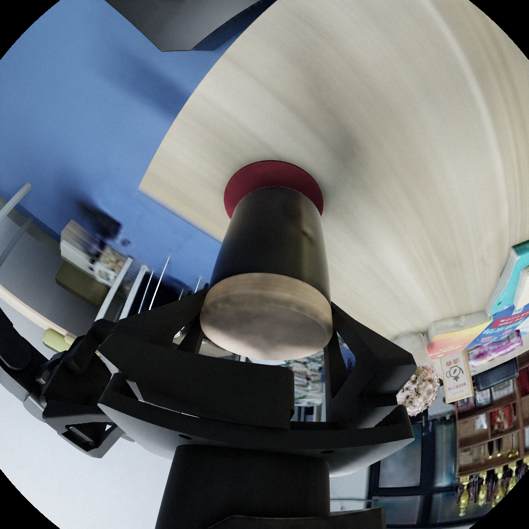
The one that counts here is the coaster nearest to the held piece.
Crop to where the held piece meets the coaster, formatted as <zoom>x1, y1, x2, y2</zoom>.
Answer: <zoom>90, 130, 400, 440</zoom>
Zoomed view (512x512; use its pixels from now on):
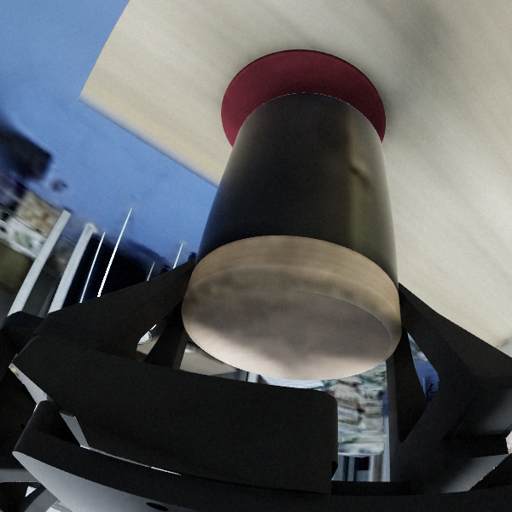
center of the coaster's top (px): [303, 125]

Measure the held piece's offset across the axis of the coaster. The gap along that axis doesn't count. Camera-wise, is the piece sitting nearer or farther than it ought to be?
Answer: farther
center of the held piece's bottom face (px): [308, 159]

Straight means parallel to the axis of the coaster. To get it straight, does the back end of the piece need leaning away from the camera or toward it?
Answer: Away from the camera

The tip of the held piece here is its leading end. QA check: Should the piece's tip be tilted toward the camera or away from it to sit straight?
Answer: The tip should be tilted 5° toward the camera.
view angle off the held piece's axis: 37°
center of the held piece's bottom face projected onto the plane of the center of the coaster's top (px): [311, 134]
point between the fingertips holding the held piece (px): [295, 284]
